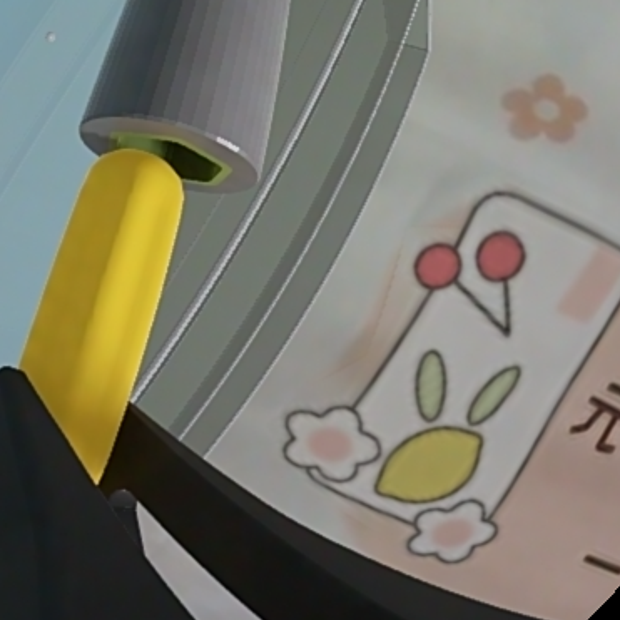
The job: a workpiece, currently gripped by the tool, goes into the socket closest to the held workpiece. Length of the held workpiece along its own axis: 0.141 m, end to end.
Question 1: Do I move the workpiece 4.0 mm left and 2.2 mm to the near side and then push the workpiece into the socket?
Not yet. That move goes the wrong way. Tilt the workpiece's back end 9° to the far side, pivoting on its leading end. Move the workpiece 4.0 mm right and 2.2 mm to the near side. Then guide it straight in.
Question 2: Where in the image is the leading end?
(142, 162)
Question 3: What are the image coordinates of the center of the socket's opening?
(167, 160)
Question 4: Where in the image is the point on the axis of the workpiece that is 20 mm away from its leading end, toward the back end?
(109, 269)
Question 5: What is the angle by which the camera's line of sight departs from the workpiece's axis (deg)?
63
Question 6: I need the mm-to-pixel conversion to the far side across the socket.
1.8
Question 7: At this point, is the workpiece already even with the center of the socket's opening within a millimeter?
yes
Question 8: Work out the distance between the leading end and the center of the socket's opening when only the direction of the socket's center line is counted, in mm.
0.8
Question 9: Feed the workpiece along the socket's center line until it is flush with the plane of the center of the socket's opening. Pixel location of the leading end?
(143, 157)
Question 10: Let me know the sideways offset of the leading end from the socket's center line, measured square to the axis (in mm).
4.6
